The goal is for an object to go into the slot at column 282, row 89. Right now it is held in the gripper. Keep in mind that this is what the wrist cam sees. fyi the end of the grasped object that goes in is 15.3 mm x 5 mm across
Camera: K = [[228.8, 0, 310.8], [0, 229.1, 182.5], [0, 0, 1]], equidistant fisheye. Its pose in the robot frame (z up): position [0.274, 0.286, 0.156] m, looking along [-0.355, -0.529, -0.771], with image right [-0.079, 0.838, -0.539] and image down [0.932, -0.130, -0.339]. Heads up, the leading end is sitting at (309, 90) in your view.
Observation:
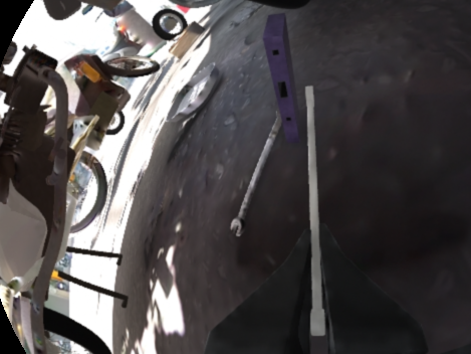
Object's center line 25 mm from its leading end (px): (310, 113)
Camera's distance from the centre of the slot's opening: 18.0 cm
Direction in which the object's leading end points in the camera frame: [-0.03, -0.89, 0.46]
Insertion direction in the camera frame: [-0.04, -0.90, 0.43]
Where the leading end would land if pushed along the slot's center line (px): (309, 85)
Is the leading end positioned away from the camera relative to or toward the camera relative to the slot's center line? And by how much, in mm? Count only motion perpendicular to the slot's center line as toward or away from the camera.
Toward, 5 mm
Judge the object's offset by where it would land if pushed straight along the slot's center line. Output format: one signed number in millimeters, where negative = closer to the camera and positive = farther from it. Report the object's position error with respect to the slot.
-5
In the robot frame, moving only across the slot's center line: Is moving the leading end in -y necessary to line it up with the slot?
Yes
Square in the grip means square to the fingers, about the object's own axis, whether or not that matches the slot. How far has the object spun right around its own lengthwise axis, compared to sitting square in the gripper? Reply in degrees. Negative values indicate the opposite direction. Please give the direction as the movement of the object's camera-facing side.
-1.3
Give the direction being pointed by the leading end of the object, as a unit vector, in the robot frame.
[-0.99, -0.15, -0.04]
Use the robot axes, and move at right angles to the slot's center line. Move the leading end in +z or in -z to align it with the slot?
+z
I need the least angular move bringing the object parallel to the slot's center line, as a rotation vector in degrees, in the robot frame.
[0, 2, 0]
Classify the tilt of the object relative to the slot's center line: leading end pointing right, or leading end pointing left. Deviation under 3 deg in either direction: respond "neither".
neither
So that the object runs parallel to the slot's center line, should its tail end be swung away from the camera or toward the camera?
Away
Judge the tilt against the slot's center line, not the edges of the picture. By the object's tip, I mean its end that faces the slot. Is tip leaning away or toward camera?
away
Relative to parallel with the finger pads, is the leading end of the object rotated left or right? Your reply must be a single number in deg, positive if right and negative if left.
-0.2
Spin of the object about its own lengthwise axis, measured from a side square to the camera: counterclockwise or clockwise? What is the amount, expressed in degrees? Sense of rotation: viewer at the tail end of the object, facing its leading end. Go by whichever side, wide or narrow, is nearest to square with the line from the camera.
Counterclockwise, 3.3 deg
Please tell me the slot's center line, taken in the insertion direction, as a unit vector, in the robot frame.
[-0.99, -0.15, 0.00]
